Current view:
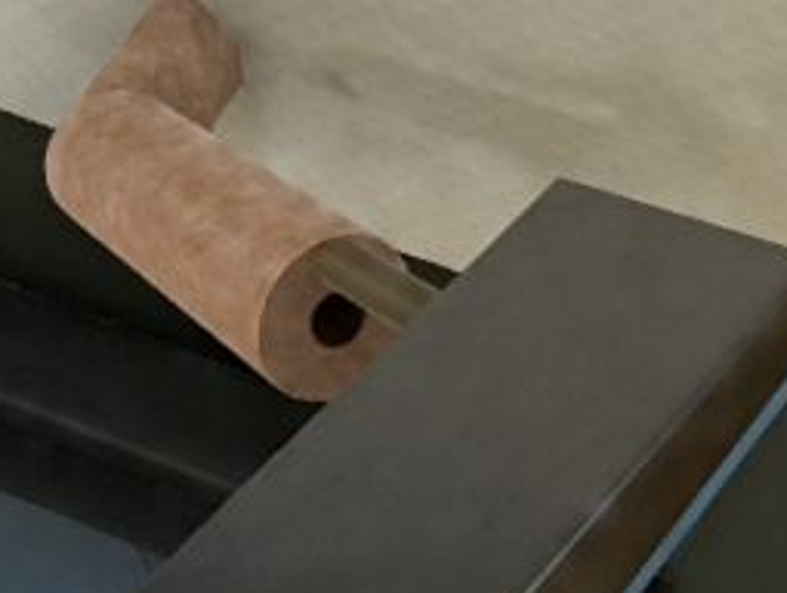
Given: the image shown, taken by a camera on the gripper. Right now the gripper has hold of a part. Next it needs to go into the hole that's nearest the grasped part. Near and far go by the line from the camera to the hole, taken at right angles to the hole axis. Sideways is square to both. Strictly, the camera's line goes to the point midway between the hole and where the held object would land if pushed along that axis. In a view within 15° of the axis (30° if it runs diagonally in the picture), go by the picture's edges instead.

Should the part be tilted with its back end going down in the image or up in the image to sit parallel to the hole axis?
down
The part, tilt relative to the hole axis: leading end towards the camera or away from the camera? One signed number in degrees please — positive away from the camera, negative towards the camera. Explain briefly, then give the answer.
Leading end at (337, 261)
50 mm back along its center line: (699, 478)
If it were straight, that would be at (684, 492)
The difference has a component of 5.3 px away from the camera
At about 9.26 px/mm, that's 5.3 / 9.26 = 0.6 mm
Its back end leans asin(0.6 / 50) = 1° that way, so its leading end points towards the camera
=> -1
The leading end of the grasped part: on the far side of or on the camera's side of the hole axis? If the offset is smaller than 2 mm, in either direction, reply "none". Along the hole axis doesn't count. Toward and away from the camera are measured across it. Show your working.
Leading end at (337, 261), hole at (338, 318)
Gap along the axis ≈ 4.8 mm
Pushed straight in, it lands at (313, 245)
Its miss has a component of 62.7 px towards the camera
Scale that way ≈ 8.34 px/mm
Offset = 62.7 / 8.34 = 7.5 mm
=> camera's side
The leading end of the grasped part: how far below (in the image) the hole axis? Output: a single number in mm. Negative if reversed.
-4.4
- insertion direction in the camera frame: [-0.58, -0.27, 0.77]
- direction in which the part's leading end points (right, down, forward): [-0.60, -0.25, 0.76]
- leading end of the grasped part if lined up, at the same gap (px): (362, 336)
